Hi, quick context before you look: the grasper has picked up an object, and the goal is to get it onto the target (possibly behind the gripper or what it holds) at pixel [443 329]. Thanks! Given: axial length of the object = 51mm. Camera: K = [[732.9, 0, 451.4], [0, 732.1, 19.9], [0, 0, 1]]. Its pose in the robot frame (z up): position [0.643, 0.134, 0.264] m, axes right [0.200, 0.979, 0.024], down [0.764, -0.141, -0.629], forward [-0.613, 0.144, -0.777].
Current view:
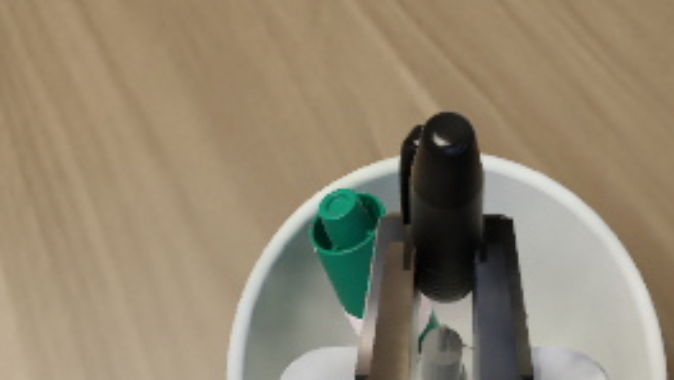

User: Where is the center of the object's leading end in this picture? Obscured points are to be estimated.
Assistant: [445, 269]

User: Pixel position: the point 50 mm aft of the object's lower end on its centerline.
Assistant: [447, 130]

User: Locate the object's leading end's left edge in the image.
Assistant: [412, 268]

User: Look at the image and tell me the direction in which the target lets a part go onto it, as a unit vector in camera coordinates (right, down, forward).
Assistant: [-0.02, 0.63, 0.78]

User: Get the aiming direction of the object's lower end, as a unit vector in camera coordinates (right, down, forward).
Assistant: [-0.01, 0.63, 0.77]

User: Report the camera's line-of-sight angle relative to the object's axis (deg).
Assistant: 21°

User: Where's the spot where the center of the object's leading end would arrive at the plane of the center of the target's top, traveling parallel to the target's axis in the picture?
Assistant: [443, 314]

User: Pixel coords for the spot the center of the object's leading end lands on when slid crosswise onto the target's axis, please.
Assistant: [445, 286]

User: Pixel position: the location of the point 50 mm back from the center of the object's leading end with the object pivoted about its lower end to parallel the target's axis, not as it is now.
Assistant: [452, 132]

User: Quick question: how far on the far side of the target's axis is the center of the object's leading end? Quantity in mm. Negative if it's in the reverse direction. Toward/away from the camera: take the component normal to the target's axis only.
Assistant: 3.2

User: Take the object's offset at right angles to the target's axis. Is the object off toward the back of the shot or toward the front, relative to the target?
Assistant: Toward the back

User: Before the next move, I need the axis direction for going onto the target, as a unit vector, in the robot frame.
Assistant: [0.00, 0.00, -1.00]

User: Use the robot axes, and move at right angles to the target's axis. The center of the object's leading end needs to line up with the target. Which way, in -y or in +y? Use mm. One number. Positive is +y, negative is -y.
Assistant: -0.6

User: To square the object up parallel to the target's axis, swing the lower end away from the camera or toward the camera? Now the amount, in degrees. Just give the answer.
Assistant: 0°

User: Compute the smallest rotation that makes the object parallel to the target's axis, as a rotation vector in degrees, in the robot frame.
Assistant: [-1, 1, 0]

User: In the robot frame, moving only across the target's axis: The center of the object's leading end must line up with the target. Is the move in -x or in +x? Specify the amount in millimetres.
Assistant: +x, 3.1 mm
